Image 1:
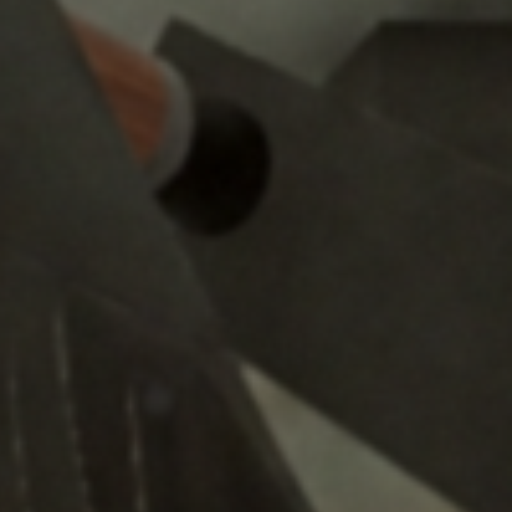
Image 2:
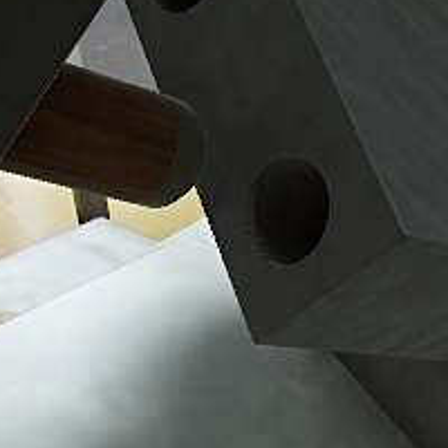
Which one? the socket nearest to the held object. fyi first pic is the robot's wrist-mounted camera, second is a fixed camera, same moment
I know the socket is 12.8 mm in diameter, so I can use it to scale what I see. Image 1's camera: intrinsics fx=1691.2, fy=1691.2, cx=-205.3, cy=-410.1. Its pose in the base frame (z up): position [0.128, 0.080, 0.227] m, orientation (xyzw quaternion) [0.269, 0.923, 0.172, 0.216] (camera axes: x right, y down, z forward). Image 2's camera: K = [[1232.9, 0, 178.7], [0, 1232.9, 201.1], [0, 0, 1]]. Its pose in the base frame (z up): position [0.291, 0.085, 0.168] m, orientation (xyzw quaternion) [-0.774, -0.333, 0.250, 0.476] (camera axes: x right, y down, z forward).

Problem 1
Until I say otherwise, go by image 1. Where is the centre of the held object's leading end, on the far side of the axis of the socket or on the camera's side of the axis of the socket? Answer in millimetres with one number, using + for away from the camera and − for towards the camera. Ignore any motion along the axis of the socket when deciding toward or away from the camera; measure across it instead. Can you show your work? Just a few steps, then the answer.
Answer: Image 1: leading end at (143, 131), socket at (207, 166)
Image 2: leading end at (174, 156), socket at (285, 210)
Let g be the gap along the axis, d the offset away from image 1's camera, and s the offset downward in image 1
s ≈ 0.2 mm
In image 1 it looks 5.8 mm out along the axis: 0.55 g + 0.83 d = 5.8
In image 2 it looks 12.8 mm out along the axis: 0.65 g - 0.5 d - 0.57 s = 12.8
Solving: g = 16.7 mm, d = -4.1 mm
Answer: -4.1
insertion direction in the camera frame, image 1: [0.65, 0.50, 0.57]
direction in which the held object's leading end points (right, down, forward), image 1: [0.66, 0.46, 0.59]
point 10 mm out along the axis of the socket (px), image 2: (227, 198)
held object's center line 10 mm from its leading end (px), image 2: (108, 137)
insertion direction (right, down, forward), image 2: [0.70, 0.14, 0.70]
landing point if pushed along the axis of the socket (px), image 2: (274, 180)
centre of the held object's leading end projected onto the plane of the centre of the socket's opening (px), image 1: (241, 189)
